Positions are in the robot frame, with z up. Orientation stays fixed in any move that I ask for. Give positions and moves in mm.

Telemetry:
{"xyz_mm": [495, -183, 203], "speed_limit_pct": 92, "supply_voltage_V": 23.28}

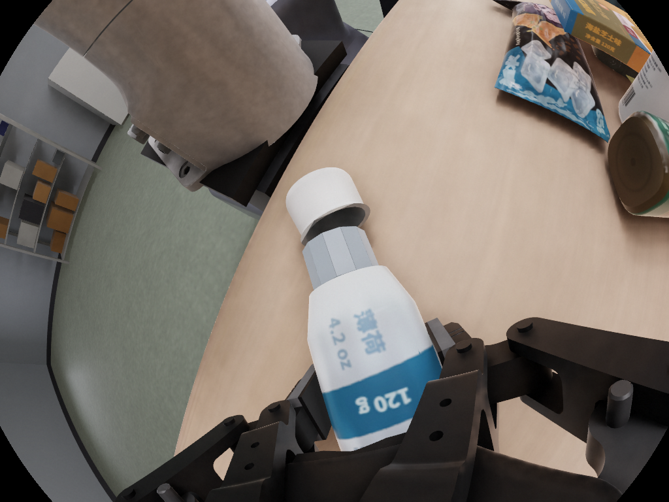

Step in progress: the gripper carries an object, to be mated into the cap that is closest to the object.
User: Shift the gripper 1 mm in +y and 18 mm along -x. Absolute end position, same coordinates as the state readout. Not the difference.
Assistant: [477, -182, 203]
